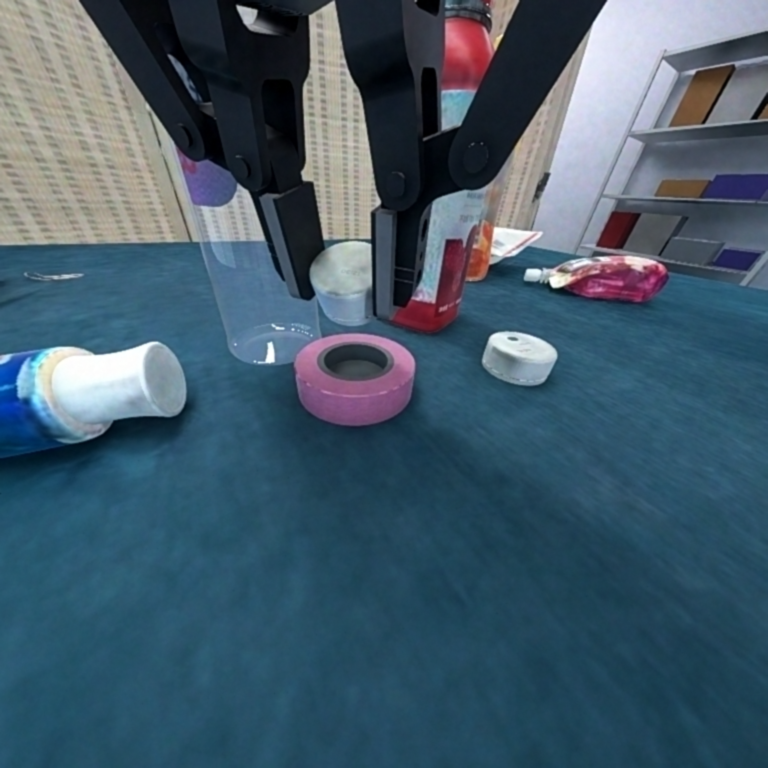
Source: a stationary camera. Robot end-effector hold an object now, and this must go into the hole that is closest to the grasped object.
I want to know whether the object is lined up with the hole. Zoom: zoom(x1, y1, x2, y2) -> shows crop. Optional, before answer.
zoom(260, 240, 440, 420)
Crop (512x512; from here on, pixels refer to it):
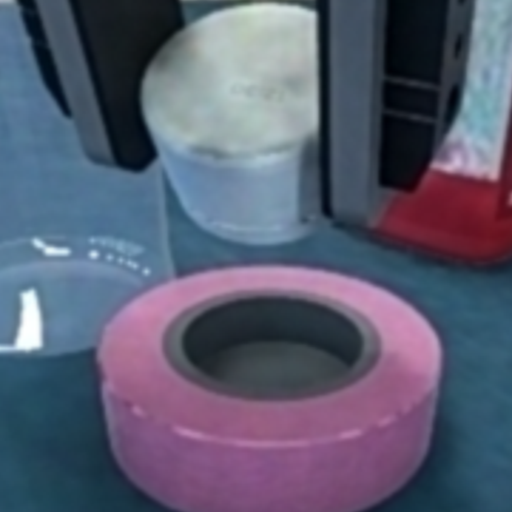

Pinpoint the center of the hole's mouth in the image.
[273, 338]

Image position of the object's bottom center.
[273, 166]

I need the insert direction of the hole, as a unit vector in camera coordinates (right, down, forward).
[-0.06, 0.81, 0.59]

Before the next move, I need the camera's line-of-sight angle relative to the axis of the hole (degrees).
59°

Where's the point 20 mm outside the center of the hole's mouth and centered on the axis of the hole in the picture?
[273, 235]

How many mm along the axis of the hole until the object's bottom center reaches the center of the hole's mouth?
31.4 mm

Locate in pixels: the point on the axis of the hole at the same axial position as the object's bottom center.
[273, 167]

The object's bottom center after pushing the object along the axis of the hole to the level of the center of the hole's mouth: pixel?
[273, 337]

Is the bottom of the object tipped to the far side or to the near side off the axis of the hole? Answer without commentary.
Far side

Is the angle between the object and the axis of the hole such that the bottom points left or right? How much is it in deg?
Right, 10°

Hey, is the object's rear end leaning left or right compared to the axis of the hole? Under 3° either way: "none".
Left
